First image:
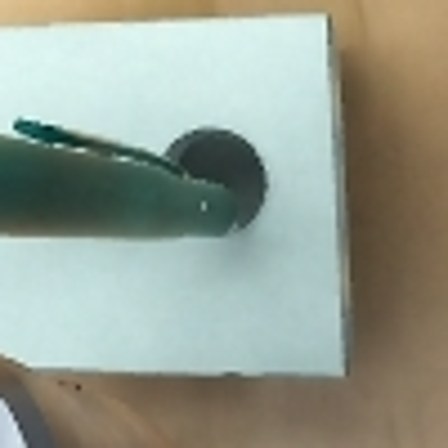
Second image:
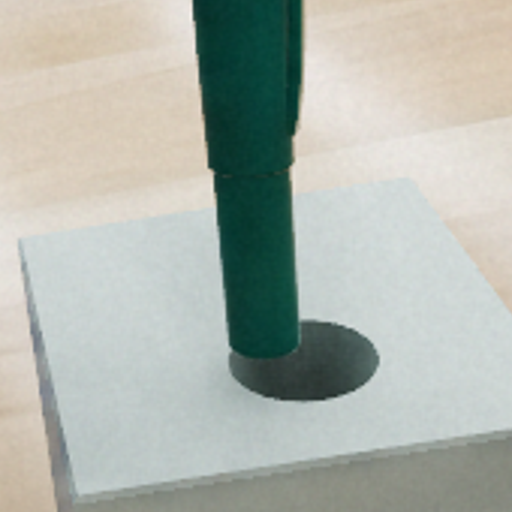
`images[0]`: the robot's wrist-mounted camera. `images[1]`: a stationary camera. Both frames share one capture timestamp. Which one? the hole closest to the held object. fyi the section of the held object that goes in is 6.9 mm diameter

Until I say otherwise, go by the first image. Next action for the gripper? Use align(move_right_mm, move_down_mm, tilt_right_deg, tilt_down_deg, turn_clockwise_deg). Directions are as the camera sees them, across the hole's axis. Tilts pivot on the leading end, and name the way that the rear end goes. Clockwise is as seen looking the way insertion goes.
align(-0.2, -3.1, 9, 3, 0)
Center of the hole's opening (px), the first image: (211, 182)
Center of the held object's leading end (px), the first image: (212, 210)
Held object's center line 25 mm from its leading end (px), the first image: (144, 201)
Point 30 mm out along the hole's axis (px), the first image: (178, 181)
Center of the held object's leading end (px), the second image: (264, 348)
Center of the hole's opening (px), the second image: (302, 359)
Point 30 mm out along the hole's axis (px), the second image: (275, 28)
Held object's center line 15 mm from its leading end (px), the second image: (252, 176)
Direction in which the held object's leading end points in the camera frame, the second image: [0.11, 0.97, 0.20]
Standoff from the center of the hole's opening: 1.8 mm
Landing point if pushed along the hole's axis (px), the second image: (266, 366)
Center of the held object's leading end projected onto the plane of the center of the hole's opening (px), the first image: (214, 210)
